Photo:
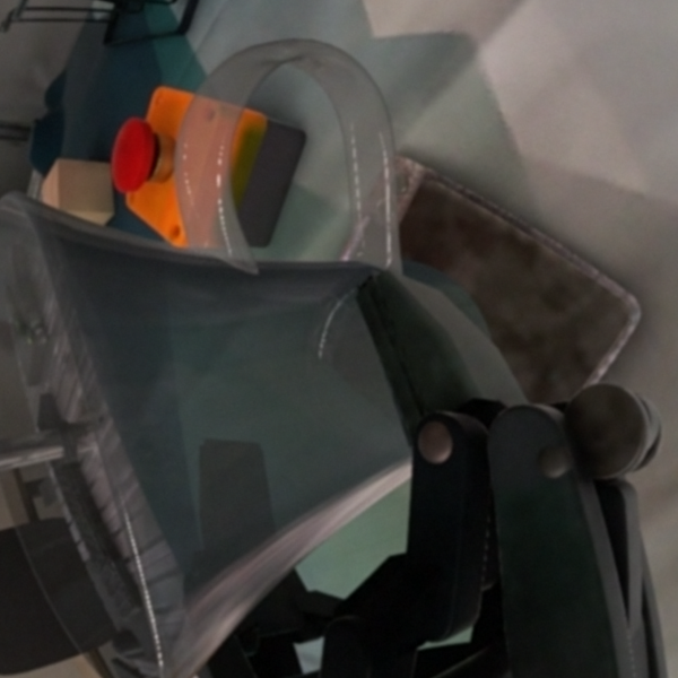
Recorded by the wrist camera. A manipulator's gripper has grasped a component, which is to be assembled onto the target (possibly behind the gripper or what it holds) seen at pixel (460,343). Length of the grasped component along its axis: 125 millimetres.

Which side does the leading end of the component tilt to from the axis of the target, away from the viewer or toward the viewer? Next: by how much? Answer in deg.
1° away
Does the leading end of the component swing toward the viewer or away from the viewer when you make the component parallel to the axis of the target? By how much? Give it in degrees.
1° toward
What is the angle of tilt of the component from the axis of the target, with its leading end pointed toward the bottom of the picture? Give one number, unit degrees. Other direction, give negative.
-1
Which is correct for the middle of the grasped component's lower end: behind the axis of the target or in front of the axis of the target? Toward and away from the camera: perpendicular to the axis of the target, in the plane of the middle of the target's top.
Behind
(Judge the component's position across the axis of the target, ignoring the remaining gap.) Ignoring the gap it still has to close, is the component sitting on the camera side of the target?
No
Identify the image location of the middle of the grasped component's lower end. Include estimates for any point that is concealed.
(400, 360)
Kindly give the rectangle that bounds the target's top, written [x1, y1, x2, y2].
[325, 173, 639, 509]
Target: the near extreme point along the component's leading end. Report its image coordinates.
(490, 332)
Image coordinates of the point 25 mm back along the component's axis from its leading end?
(362, 373)
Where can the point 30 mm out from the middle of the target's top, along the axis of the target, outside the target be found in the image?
(427, 353)
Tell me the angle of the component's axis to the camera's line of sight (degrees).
30
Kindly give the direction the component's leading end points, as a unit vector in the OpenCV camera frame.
[0.65, -0.10, 0.76]
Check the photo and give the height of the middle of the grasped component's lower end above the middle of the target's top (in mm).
29
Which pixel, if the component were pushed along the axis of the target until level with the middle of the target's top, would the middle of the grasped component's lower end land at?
(435, 350)
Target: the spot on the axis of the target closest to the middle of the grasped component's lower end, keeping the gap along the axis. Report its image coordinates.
(428, 353)
